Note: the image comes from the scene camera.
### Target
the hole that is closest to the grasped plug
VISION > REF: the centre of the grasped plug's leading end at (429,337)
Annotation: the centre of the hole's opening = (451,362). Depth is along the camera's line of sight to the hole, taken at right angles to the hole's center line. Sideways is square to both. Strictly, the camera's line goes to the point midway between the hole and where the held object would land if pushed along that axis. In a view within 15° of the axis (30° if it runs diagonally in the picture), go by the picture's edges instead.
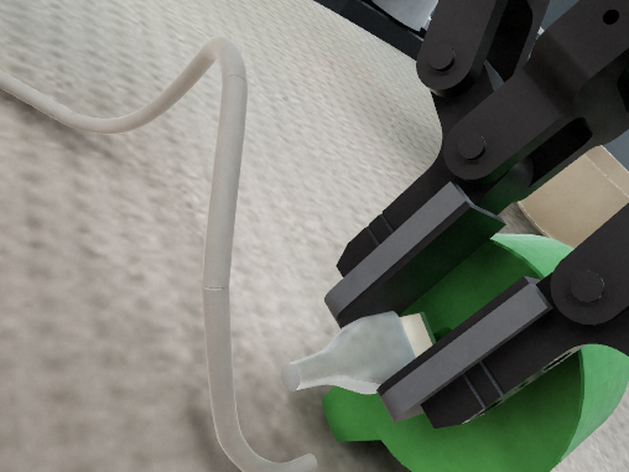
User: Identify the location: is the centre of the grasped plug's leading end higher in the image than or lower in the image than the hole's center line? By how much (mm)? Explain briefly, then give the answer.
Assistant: Leading end at (429,337), hole at (451,362)
Gap along the axis ≈ 2.1 mm
Pushed straight in, it lands at (434,336)
Its miss has a component of 30.1 px up in the image
Scale that way ≈ 4.4 px/mm
Offset = 30.1 / 4.4 = 6.8 mm
Final answer: 6.8 mm higher
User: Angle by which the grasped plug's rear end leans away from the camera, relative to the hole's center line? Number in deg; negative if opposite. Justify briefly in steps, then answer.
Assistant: Leading end at (429,337)
30 mm back along its center line: (344,362)
If it were straight, that would be at (346,359)
The difference has a component of 3.3 px farther from the camera
At about 3.98 px/mm, that's 3.3 / 3.98 = 0.8 mm
Its rear end leans asin(0.8 / 30) = 2° that way, so its leading end points closer to the camera
Final answer: 2
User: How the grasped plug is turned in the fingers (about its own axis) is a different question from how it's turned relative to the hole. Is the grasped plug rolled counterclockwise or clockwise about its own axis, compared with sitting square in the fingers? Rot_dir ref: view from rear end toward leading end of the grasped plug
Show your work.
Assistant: Across its leading end, its midline runs from (419,313) to (439,362)
Square in the fingers, that would run from (415,316) to (443,359)
So it's rolled about 14° clockwise
Final answer: Clockwise
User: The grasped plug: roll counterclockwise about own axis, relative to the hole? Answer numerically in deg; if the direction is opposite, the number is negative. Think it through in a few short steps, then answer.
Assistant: Across its leading end, its midline runs from (419,313) to (439,362)
Matched to the hole, that would run from (419,314) to (439,362)
So it's rolled about 1° clockwise
Final answer: -1
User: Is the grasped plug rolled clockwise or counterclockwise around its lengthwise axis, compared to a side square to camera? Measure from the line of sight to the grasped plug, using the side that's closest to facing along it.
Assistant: Counterclockwise
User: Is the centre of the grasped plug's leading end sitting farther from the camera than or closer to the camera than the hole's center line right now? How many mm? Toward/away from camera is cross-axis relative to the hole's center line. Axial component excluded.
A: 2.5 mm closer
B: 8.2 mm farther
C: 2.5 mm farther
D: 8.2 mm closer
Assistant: C
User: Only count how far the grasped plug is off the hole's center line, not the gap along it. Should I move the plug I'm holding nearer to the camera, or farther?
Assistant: I should move it nearer.
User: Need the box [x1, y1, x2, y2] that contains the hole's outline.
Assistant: [428, 327, 476, 398]
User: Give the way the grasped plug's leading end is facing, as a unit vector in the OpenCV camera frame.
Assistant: [0.60, 0.00, 0.80]
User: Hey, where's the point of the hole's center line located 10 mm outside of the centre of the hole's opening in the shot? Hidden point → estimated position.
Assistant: (428,370)
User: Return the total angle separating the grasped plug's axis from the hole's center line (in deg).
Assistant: 2
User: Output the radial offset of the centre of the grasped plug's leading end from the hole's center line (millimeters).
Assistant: 7.3
